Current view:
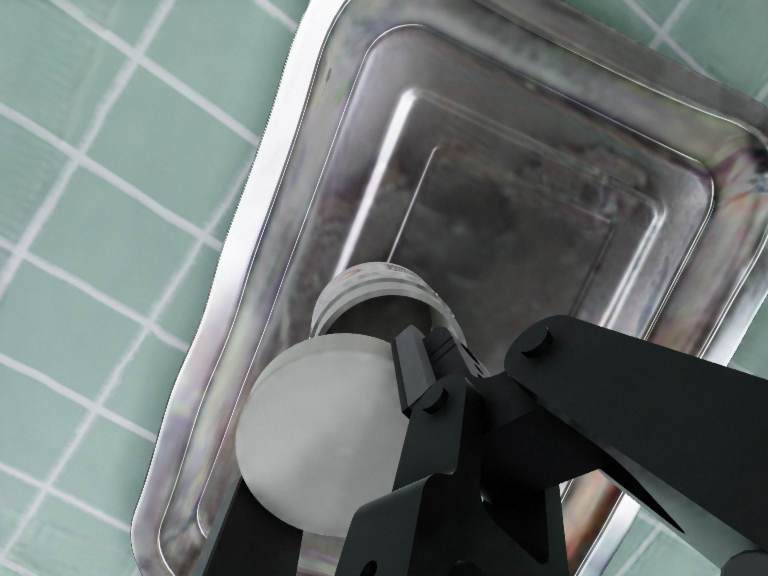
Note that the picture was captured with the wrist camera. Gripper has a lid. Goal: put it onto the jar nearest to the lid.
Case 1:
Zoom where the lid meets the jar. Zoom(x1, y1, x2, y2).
zoom(60, 90, 530, 560)
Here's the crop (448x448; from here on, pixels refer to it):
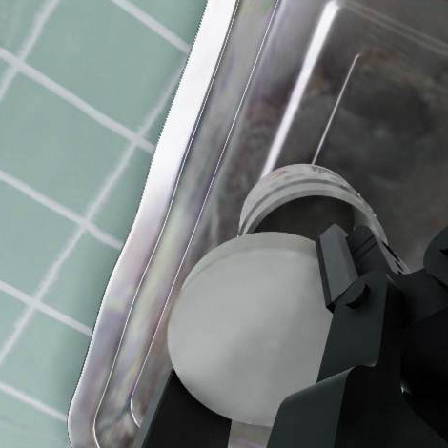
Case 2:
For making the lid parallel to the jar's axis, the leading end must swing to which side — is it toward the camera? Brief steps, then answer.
If it were straight, the lid would be seen about 28° from end-on
It's seen about 32° from end-on
Its tail end leans 32 - 28 = 4° away from the camera, so its leading end points toward the camera
Answer: no
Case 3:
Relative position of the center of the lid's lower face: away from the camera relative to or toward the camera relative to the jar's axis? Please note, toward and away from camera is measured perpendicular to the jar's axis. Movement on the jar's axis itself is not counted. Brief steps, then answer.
Leading end at (271, 319), jar at (315, 263)
Gap along the axis ≈ 8.9 mm
Pushed straight on, it lands at (270, 304)
Its miss has a component of 31.6 px away from the camera
Scale that way ≈ 3.07 px/mm
Offset = 31.6 / 3.07 = 10.3 mm
Answer: away
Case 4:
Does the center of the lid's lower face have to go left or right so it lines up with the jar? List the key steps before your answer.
Leading end at (271, 319), jar at (315, 263)
Gap along the axis ≈ 8.9 mm
Pushed straight on, it lands at (270, 304)
Its miss has a component of 50.9 px left
Scale that way ≈ 3.31 px/mm
Offset = 50.9 / 3.31 = 15.4 mm
Answer: right
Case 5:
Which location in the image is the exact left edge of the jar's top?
(239, 278)
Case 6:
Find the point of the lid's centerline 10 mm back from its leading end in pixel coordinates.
(270, 339)
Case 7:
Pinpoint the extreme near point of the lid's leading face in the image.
(254, 232)
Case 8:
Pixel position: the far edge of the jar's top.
(326, 332)
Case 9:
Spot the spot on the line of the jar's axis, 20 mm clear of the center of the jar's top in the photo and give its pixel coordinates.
(324, 292)
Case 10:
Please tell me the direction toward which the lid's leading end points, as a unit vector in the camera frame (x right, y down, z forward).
[-0.04, -0.27, 0.96]
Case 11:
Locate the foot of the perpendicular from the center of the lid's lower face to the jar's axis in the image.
(319, 275)
